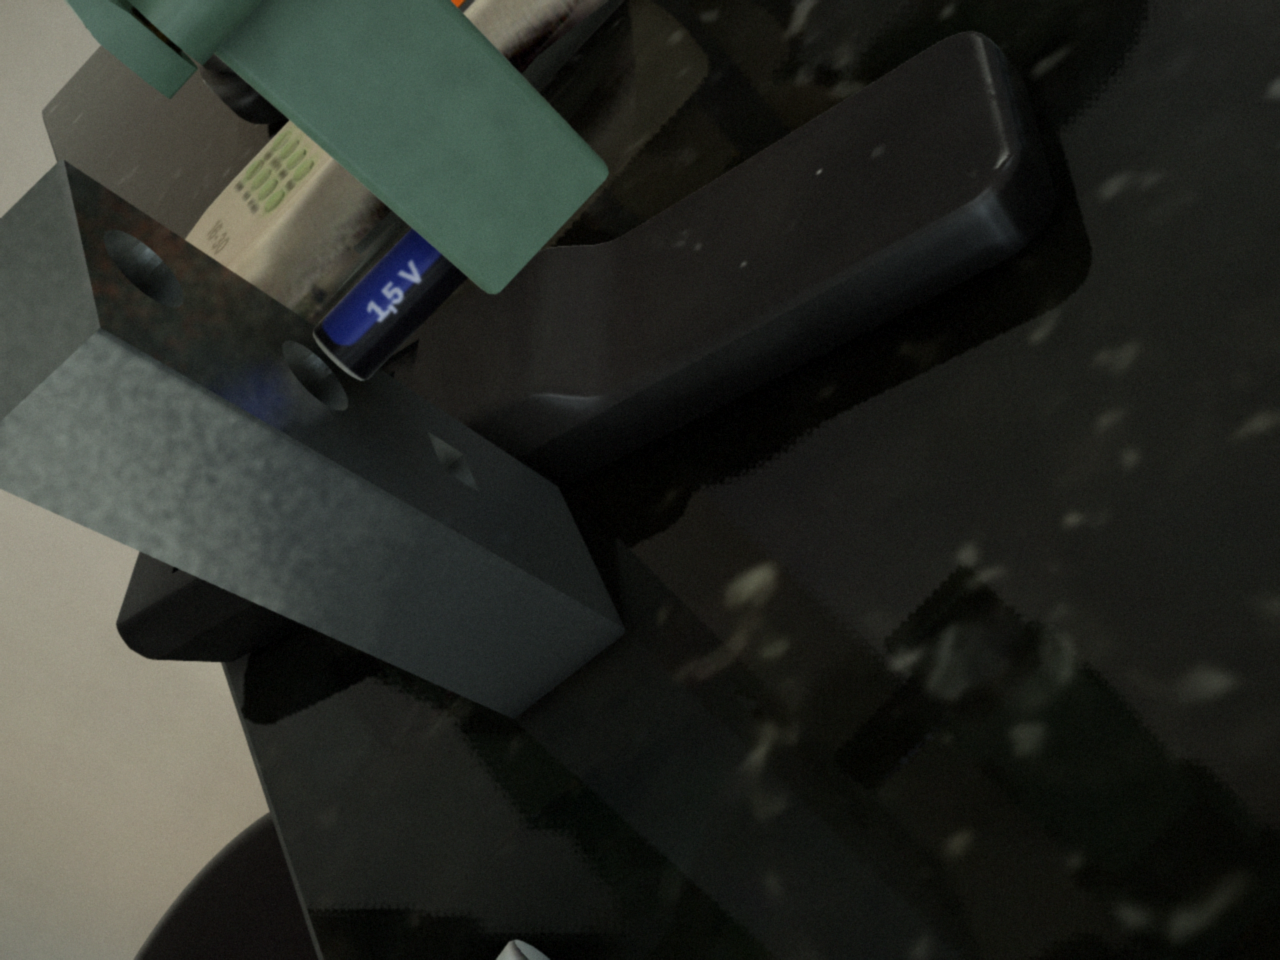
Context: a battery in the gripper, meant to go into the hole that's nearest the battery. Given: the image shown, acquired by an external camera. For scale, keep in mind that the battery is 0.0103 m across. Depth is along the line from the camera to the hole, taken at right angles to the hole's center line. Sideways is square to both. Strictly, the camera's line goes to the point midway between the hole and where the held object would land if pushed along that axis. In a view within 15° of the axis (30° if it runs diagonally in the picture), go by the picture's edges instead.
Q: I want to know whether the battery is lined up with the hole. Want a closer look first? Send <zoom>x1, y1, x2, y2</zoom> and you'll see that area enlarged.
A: <zoom>270, 220, 510, 460</zoom>
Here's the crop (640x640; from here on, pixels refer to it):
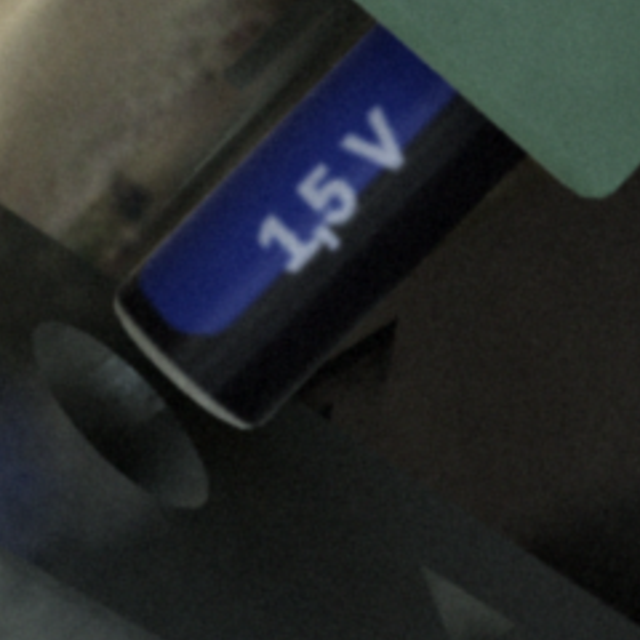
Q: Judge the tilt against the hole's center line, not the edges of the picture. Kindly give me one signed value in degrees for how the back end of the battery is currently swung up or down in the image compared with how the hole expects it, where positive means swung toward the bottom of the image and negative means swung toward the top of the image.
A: -4°
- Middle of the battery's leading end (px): (176, 369)
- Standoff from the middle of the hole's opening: 3 mm
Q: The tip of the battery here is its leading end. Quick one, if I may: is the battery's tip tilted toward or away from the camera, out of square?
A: Toward
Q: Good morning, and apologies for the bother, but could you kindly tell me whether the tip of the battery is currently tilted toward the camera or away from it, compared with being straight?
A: Toward
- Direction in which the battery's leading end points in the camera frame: [-0.71, 0.70, 0.06]
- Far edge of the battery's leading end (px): (188, 361)
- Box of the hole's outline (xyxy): [32, 321, 208, 507]
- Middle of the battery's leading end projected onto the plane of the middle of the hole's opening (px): (140, 401)
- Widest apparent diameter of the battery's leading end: 198 px
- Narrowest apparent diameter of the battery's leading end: 29 px
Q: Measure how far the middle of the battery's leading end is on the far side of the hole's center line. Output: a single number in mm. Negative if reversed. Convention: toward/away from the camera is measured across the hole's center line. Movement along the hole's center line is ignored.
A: 3
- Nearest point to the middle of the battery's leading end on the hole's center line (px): (158, 382)
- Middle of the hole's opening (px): (121, 414)
